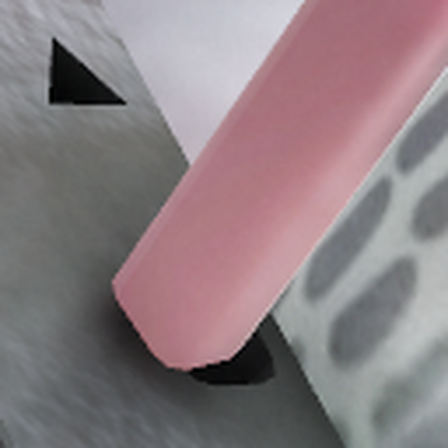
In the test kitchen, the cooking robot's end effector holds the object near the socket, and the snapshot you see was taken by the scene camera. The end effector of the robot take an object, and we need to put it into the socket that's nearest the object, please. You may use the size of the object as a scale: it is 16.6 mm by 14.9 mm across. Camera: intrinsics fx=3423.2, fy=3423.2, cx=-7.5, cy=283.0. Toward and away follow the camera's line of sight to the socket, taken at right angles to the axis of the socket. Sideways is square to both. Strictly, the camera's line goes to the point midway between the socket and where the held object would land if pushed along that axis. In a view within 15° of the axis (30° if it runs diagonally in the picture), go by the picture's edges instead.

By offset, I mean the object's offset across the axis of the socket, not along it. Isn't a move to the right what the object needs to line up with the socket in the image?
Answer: Yes

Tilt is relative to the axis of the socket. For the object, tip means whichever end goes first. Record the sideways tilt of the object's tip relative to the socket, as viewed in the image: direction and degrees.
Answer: Right, 4°

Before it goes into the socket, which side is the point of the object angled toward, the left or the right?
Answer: It's angled toward the right.

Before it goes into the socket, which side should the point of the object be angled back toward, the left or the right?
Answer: It should be angled back toward the left.

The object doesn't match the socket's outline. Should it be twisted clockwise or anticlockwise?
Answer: clockwise

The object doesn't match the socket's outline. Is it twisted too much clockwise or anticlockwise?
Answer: anticlockwise

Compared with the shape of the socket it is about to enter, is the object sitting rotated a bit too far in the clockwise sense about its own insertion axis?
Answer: No

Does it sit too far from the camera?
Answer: No.

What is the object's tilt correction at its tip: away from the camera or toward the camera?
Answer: The tip needs 5° toward the camera.

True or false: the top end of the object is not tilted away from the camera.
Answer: True
